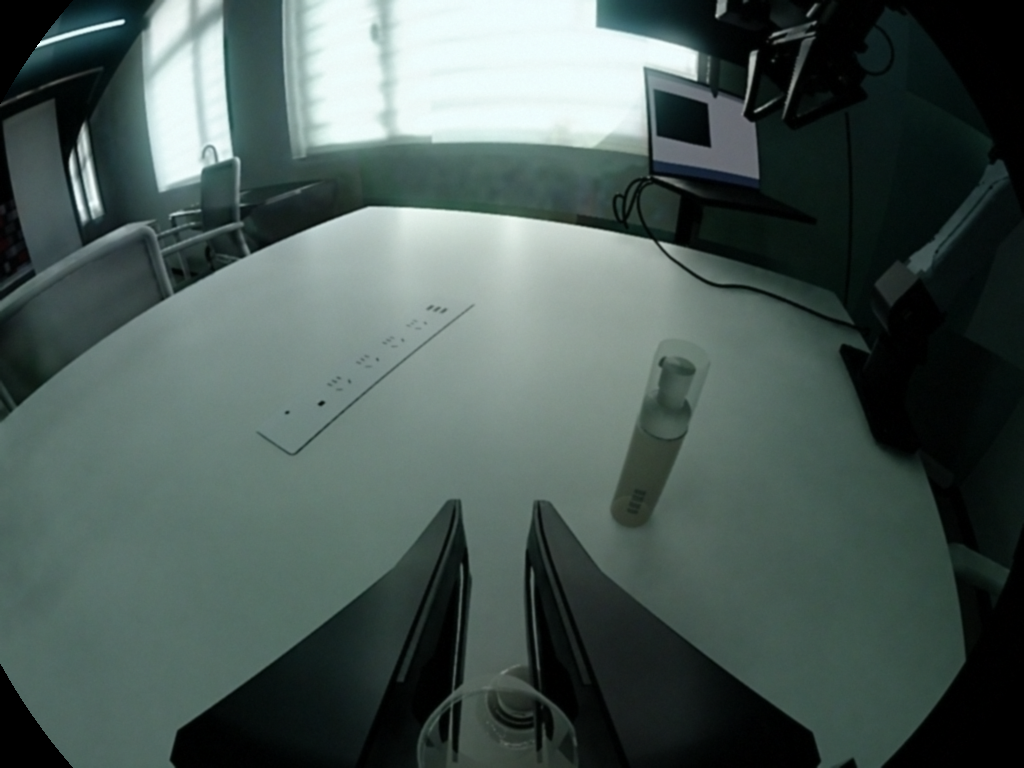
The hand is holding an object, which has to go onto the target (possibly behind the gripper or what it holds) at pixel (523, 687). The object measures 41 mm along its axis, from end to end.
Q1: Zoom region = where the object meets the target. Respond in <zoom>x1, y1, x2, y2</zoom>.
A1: <zoom>410, 598, 580, 768</zoom>
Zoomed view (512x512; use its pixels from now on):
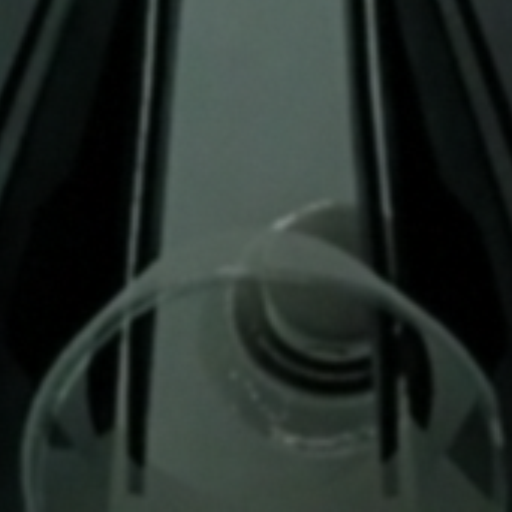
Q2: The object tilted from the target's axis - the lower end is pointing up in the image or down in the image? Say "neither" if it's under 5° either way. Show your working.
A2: Lower end at (257, 365)
30 mm back along its center line: (263, 440)
If it were straight, that would be at (242, 323)
The difference has a component of 115.4 px down in the image
At about 16.21 px/mm, that's 115.4 / 16.21 = 7.1 mm
Its top leans asin(7.1 / 30) = 14° that way, so its lower end points up in the image
Final answer: up
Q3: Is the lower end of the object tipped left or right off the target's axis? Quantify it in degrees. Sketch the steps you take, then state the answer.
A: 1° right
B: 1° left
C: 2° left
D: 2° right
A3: Lower end at (257, 365)
30 mm back along its center line: (263, 440)
If it were straight, that would be at (242, 323)
The difference has a component of 22.6 px right
At about 18.37 px/mm, that's 22.6 / 18.37 = 1.2 mm
Its top leans asin(1.2 / 30) = 2° that way, so its lower end points left
Final answer: C
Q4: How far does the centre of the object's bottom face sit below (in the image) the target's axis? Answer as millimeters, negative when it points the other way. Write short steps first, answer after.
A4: Lower end at (257, 365), target at (342, 270)
Gap along the axis ≈ 6.7 mm
Pushed straight on, it lands at (259, 372)
Its miss has a component of 102.4 px down in the image
Scale that way ≈ 10.79 px/mm
Offset = 102.4 / 10.79 = 9.5 mm
Final answer: 9.5
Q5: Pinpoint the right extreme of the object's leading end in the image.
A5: (412, 363)
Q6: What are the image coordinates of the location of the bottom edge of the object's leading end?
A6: (255, 499)
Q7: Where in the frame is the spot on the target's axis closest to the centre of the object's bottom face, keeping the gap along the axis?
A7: (345, 257)
